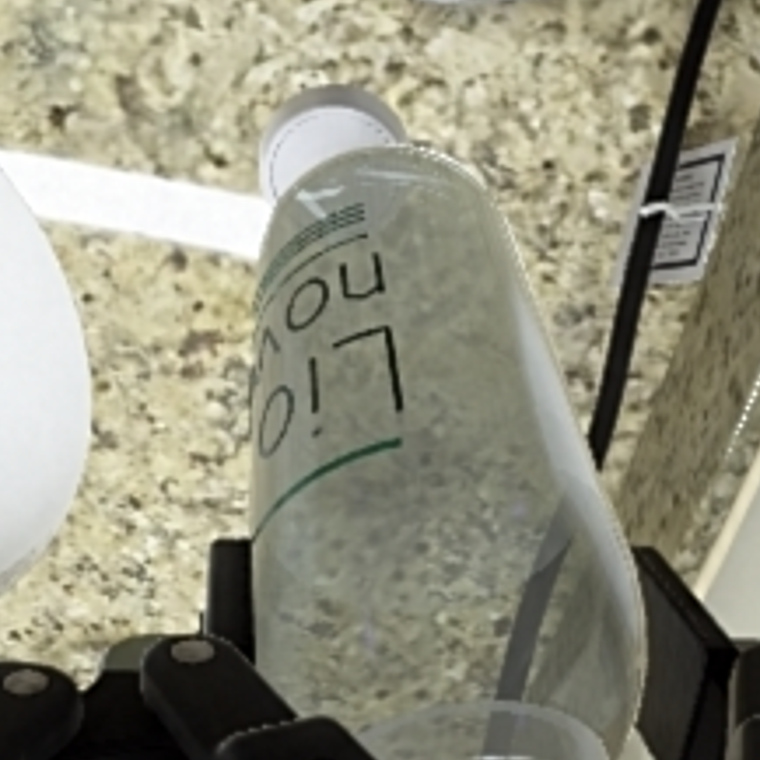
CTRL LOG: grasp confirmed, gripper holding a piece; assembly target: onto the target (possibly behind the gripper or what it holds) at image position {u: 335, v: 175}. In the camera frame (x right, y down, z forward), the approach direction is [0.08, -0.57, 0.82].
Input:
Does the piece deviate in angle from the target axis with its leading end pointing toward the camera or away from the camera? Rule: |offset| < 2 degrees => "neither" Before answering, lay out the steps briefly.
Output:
If it were straight, the piece would be seen about 17° from end-on
It's seen about 32° from end-on
Its tail end leans 32 - 17 = 15° away from the camera, so its leading end points toward the camera
Answer: toward

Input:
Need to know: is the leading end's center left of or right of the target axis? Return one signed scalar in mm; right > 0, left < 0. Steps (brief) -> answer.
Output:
Leading end at [384, 251], target at [335, 175]
Gap along the axis ≈ 9.4 mm
Pushed straight on, it lands at [383, 239]
Its miss has a component of 42.8 px right
Scale that way ≈ 4.41 px/mm
Offset = 42.8 / 4.41 = 9.7 mm
Answer: 9.7

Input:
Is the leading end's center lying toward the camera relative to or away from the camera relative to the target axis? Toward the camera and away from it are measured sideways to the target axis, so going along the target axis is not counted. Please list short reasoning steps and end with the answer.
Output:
Leading end at [384, 251], target at [335, 175]
Gap along the axis ≈ 9.4 mm
Pushed straight on, it lands at [383, 239]
Its miss has a component of 66.4 px away from the camera
Scale that way ≈ 4.2 px/mm
Offset = 66.4 / 4.2 = 15.8 mm
Answer: away

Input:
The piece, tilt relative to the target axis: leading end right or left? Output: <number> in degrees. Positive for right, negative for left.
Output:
-2

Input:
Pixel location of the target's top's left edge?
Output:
[261, 181]

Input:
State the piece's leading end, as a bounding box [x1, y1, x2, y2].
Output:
[262, 142, 505, 348]

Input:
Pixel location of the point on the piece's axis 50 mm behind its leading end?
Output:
[408, 392]

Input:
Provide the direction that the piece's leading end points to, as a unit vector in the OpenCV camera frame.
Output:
[0.01, -0.75, 0.66]

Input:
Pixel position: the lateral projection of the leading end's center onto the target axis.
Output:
[335, 185]
